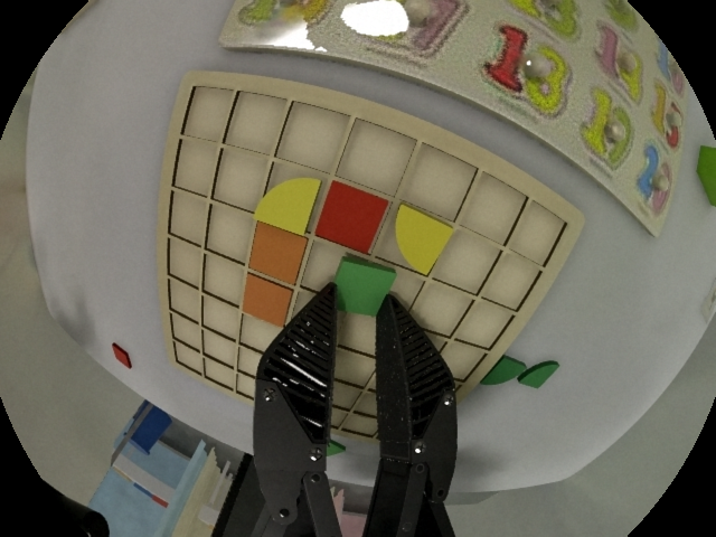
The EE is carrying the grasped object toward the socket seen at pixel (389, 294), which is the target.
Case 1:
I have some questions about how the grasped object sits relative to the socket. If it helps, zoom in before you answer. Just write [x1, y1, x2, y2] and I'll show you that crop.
[240, 180, 470, 410]
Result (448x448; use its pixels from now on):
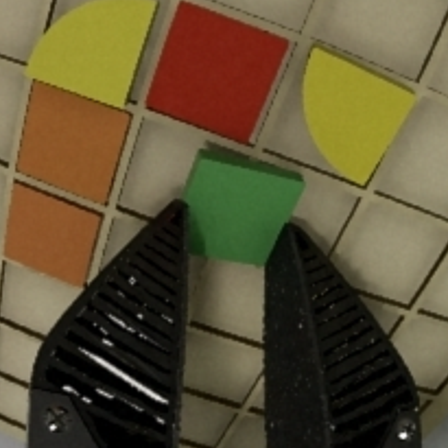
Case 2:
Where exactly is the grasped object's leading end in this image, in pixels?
(232, 206)
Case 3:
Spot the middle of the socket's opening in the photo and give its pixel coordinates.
(290, 224)
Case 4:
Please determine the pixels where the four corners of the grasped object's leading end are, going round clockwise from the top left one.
(198, 147), (301, 172), (261, 255), (165, 238)
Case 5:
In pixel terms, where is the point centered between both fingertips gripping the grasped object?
(230, 215)
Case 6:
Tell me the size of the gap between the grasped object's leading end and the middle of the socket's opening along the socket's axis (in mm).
4.6 mm
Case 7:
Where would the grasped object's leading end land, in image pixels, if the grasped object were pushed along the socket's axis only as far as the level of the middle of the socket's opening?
(234, 197)
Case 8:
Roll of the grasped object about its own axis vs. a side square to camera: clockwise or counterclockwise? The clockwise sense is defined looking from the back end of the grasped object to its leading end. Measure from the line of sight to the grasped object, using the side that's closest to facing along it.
clockwise
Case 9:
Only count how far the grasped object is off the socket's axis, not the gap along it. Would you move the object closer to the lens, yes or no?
No
